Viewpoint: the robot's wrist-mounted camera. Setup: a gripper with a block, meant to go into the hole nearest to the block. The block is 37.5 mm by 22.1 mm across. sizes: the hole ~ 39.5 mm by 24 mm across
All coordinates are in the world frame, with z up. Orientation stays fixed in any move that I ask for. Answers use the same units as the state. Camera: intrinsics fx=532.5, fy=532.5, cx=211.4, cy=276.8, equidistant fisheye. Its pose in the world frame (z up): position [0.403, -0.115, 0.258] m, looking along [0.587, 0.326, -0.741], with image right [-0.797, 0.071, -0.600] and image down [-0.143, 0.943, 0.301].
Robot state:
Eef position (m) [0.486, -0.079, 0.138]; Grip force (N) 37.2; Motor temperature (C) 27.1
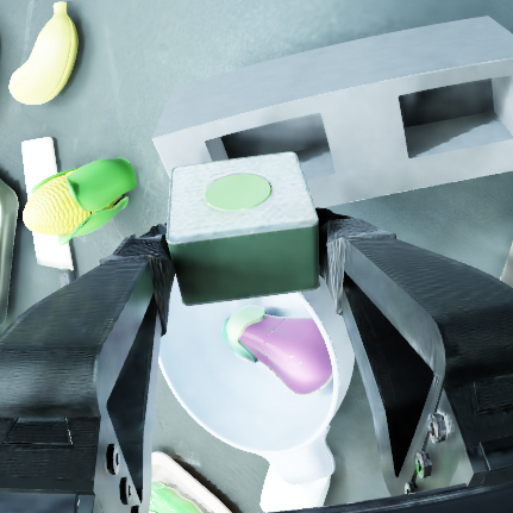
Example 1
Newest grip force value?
37.2 N
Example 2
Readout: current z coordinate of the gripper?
0.138
